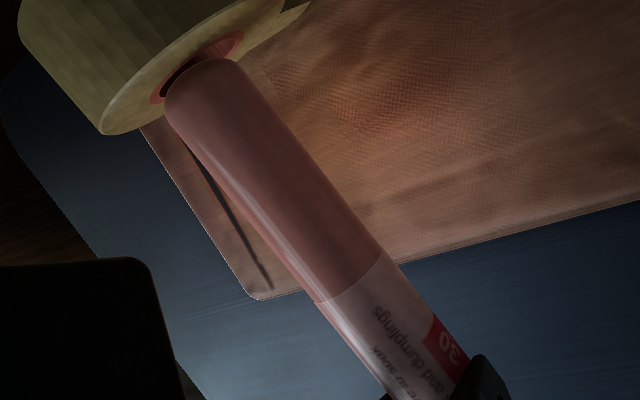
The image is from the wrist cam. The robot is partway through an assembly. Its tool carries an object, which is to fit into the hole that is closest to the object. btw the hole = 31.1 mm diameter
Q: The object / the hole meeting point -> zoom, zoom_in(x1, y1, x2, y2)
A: zoom_in(50, 0, 390, 340)
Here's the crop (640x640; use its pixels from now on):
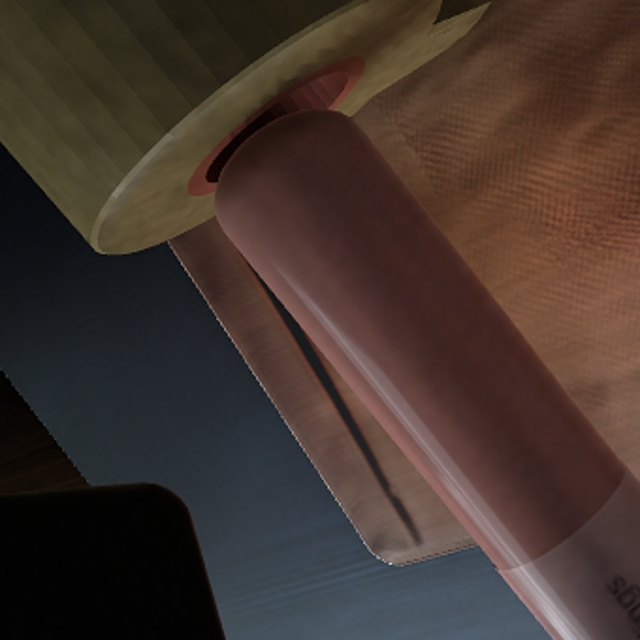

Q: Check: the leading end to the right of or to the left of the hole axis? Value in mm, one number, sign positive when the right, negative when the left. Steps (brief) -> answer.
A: Leading end at (261, 138), hole at (278, 128)
Gap along the axis ≈ 1.2 mm
Pushed straight in, it lands at (256, 132)
Its miss has a component of 20.1 px to the left
Scale that way ≈ 5.82 px/mm
Offset = 20.1 / 5.82 = 3.5 mm
Answer: -3.5

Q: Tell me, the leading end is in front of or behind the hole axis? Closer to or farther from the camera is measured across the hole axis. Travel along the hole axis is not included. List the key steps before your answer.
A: Leading end at (261, 138), hole at (278, 128)
Gap along the axis ≈ 1.2 mm
Pushed straight in, it lands at (256, 132)
Its miss has a component of 10.2 px toward the viewer
Scale that way ≈ 1.33 px/mm
Offset = 10.2 / 1.33 = 7.7 mm
Answer: in front

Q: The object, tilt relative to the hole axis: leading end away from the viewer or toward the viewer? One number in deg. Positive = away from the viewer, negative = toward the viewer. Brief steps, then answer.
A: If it were straight, the object would be seen about 78° from end-on
It's seen about 73° from end-on
Its back end leans 78 - 73 = 5° toward the viewer, so its leading end points away from the viewer
Answer: +5
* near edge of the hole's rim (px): (266, 110)
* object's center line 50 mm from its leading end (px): (446, 372)
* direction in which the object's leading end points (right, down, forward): [-0.61, -0.78, -0.11]
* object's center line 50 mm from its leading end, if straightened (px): (445, 370)
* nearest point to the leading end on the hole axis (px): (283, 134)
